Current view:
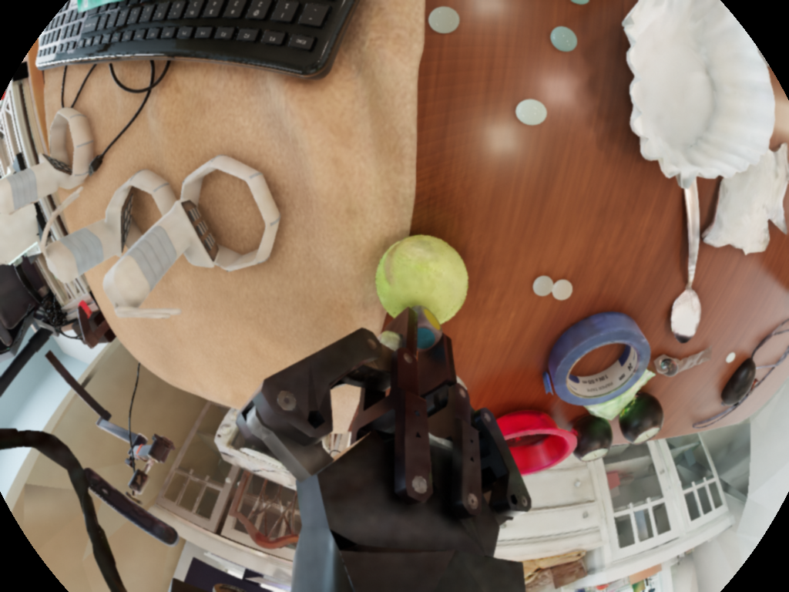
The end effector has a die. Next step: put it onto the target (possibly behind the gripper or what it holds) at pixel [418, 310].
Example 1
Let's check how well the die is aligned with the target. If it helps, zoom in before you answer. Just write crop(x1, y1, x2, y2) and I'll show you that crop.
crop(360, 290, 460, 390)
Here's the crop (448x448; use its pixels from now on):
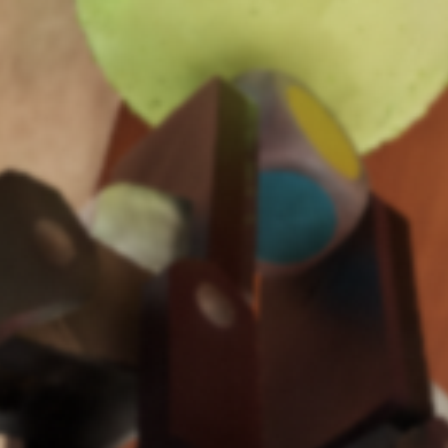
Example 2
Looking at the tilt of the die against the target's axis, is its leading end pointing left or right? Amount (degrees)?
5 degrees left
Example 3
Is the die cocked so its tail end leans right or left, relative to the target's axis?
Right
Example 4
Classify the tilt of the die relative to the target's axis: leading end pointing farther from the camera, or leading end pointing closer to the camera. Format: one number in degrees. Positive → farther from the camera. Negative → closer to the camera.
6
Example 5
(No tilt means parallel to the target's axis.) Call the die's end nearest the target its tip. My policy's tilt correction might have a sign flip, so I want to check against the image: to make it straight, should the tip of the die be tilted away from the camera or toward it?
The tip should be tilted toward the camera.
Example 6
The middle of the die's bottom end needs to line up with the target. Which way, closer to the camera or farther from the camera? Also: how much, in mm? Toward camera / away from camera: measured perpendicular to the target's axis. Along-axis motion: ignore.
4.7 mm closer
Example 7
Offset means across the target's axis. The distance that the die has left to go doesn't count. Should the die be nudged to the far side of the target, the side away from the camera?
No
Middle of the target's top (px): (264, 90)
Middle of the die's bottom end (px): (264, 131)
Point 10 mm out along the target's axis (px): (260, 137)
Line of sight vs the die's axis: 34 degrees
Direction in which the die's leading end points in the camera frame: [0.02, -0.50, 0.87]
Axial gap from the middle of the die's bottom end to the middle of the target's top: 3.1 mm
